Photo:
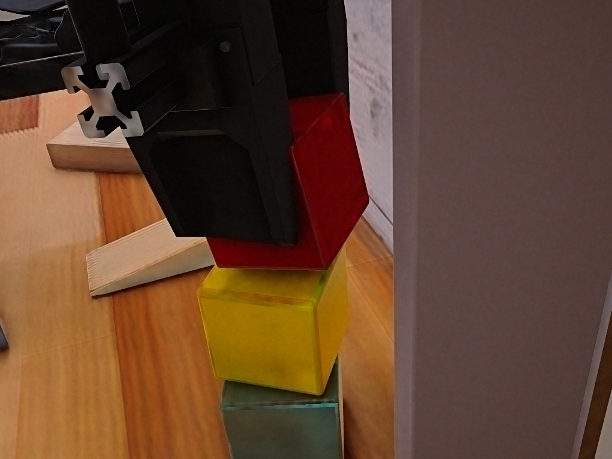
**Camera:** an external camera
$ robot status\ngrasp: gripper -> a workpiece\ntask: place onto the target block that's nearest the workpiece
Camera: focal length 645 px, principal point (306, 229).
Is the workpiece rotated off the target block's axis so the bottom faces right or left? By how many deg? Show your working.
Bottom at (296, 235)
10 mm back along its center line: (285, 198)
If it were straight, that would be at (292, 198)
The difference has a component of 7.6 px left
At about 4.36 px/mm, that's 7.6 / 4.36 = 1.7 mm
Its rear end leans asin(1.7 / 10) = 10° that way, so its bottom points right
So: Right, 10°

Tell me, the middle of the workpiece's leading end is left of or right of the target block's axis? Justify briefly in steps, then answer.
Bottom at (296, 235), target block at (273, 261)
Gap along the axis ≈ 6.4 mm
Pushed straight on, it lands at (298, 257)
Its miss has a component of 25.5 px right
Scale that way ≈ 4.13 px/mm
Offset = 25.5 / 4.13 = 6.2 mm
So: Right

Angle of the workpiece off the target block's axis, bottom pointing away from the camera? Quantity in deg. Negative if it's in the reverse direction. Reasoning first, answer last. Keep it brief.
If it were straight, the workpiece would be seen about 57° from end-on
It's seen about 62° from end-on
Its rear end leans 62 - 57 = 5° away from the camera, so its bottom points toward the camera
So: -5

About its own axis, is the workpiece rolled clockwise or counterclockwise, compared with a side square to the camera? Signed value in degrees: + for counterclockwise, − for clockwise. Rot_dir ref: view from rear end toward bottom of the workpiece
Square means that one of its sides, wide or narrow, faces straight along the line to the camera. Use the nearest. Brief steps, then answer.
Across its bottom, its midline runs from (246, 235) to (350, 234)
Square to the camera, that would run from (240, 252) to (352, 217)
So it's rolled about 33° clockwise
So: -33

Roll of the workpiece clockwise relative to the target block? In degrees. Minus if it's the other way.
7
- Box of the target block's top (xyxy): [193, 224, 346, 306]
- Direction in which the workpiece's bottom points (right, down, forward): [0.26, 0.84, 0.47]
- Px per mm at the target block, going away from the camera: 2.4
